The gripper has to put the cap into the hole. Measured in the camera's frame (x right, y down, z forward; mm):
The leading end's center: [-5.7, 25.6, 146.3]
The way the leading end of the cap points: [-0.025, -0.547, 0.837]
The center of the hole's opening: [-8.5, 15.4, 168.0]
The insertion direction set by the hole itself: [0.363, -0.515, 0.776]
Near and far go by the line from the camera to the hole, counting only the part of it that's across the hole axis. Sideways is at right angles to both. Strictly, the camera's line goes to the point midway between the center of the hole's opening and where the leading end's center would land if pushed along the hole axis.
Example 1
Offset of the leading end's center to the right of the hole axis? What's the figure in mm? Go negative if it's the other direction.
8.7
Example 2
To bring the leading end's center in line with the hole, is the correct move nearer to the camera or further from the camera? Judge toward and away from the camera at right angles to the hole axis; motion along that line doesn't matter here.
Further
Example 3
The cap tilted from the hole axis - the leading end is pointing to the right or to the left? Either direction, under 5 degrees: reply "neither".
Left
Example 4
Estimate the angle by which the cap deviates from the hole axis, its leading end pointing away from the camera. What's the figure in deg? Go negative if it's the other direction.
11
